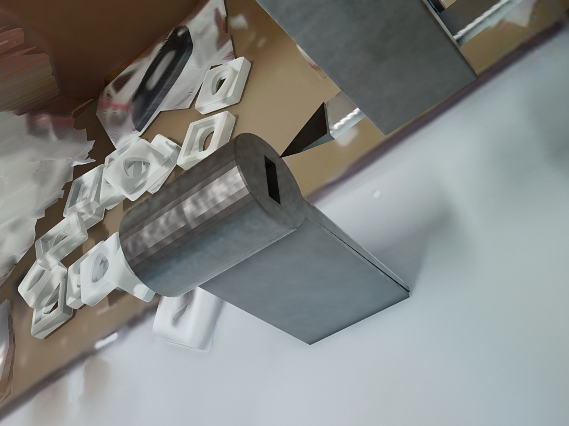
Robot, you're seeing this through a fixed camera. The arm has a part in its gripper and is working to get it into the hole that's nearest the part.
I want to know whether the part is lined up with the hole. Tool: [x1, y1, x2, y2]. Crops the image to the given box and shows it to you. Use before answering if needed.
[210, 100, 360, 250]
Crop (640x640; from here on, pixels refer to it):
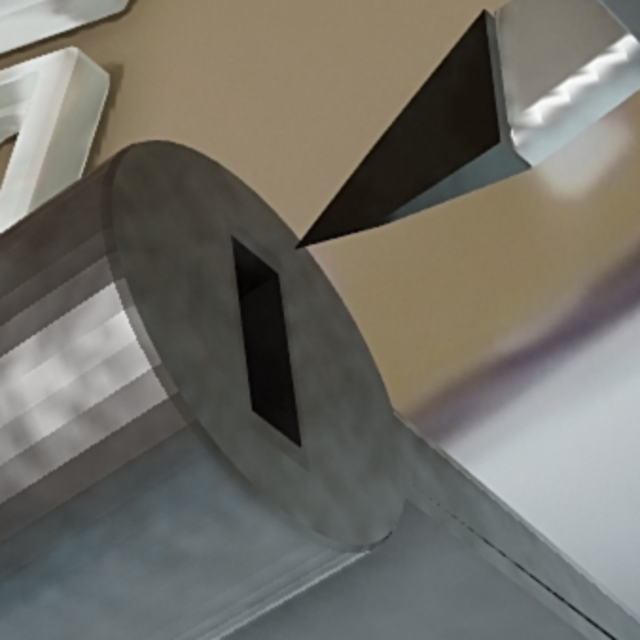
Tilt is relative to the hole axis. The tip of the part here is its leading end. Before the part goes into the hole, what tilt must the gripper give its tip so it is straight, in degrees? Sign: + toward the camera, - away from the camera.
+4°
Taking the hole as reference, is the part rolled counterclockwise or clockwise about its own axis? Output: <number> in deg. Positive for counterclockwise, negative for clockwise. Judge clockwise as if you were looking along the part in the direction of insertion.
-6
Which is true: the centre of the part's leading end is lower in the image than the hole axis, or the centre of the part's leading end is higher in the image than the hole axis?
higher
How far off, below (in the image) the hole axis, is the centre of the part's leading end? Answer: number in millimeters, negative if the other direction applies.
-4
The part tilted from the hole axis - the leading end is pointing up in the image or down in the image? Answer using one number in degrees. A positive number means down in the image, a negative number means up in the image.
4
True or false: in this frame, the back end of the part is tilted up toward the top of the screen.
True
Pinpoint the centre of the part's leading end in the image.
(293, 250)
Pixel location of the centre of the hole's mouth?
(265, 339)
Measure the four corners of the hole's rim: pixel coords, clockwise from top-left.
(231, 234), (278, 274), (302, 449), (251, 410)
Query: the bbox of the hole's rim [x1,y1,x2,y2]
[231, 234, 302, 449]
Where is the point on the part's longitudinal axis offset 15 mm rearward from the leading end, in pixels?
(481, 106)
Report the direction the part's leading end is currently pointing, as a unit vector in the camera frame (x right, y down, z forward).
[-0.72, 0.51, 0.47]
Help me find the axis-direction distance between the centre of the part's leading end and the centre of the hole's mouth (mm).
5 mm
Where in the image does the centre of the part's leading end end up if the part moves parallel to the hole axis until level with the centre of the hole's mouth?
(234, 288)
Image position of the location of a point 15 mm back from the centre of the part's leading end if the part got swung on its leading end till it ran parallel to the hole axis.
(495, 118)
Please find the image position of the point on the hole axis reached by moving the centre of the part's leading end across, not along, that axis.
(324, 302)
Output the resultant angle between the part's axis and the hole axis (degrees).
5°
